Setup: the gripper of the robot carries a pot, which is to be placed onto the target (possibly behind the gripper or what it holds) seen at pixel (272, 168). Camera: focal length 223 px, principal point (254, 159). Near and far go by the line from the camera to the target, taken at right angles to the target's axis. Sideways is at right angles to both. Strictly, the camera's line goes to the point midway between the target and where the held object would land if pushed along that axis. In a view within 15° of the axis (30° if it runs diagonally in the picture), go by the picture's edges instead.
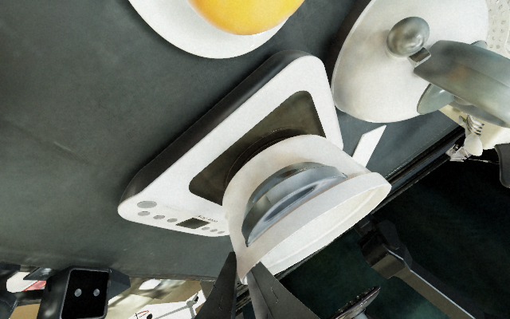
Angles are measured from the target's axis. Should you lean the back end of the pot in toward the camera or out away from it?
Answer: toward

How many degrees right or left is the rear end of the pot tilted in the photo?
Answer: 2° left.

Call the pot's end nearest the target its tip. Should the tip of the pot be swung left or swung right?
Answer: It should be swung left.

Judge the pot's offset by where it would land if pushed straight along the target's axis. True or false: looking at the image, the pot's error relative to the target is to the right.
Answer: False

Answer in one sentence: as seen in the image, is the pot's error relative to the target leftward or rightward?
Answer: Its error is leftward.

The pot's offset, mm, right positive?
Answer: -2 mm

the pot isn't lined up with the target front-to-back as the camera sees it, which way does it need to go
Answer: back, away from the camera

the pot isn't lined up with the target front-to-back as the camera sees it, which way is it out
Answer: forward, toward the camera
